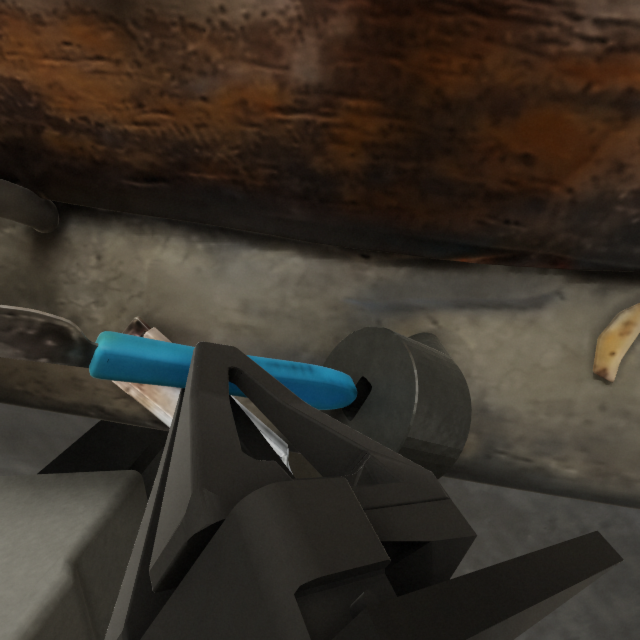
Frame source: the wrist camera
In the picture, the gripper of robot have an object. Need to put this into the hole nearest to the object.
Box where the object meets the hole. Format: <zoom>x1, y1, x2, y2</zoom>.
<zoom>260, 310, 390, 440</zoom>
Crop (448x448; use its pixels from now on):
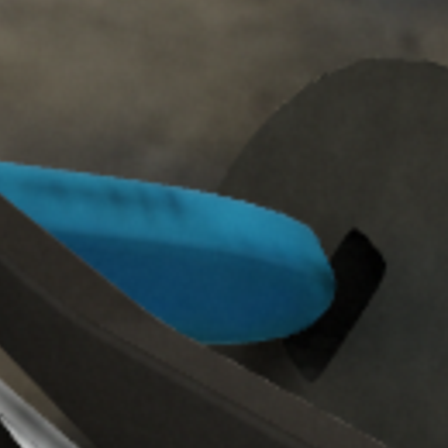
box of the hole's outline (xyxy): [284, 227, 385, 383]
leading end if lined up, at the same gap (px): x=322, y=302
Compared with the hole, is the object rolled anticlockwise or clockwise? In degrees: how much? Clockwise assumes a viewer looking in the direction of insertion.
clockwise, 15.5 deg
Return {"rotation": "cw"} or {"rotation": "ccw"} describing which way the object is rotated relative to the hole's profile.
{"rotation": "cw"}
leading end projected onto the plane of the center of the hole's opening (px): x=327, y=291
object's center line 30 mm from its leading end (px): x=116, y=258
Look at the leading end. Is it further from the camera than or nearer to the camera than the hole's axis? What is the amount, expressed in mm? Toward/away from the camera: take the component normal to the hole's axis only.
further, 1.7 mm
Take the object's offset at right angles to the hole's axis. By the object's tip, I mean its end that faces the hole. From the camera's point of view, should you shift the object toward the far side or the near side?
The near side
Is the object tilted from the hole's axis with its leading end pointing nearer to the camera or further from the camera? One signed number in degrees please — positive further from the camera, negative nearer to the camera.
2.0
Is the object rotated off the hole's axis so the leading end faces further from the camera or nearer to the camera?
further
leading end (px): x=316, y=287
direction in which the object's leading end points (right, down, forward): [0.78, 0.21, 0.60]
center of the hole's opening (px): x=333, y=305
